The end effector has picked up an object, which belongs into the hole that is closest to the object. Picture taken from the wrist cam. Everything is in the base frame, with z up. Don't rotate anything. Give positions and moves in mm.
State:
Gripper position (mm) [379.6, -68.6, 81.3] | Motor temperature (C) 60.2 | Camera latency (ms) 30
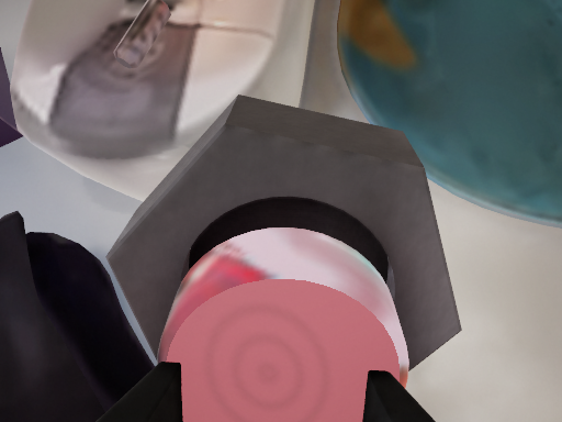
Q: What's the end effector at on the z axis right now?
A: 81.3

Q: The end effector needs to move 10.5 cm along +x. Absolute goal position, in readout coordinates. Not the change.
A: [484.6, -68.6, 81.3]
